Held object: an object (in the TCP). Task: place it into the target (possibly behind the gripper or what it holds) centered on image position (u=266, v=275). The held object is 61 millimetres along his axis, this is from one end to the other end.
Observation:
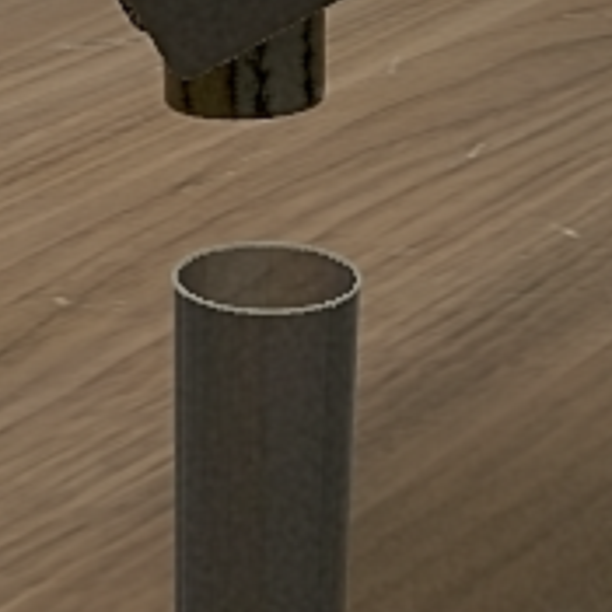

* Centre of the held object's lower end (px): [244, 101]
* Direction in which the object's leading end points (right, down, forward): [0.06, 0.94, 0.34]
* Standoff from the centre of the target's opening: 17.1 mm
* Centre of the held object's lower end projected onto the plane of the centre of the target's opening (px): [241, 262]
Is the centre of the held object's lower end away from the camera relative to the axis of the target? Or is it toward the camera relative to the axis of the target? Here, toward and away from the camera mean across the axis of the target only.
Away
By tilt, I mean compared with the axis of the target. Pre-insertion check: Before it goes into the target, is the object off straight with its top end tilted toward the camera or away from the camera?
Its top end is tilted 3° away from the camera.
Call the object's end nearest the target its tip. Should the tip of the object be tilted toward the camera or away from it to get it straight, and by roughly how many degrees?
Away from the camera, 3°
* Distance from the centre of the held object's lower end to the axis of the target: 4.2 mm
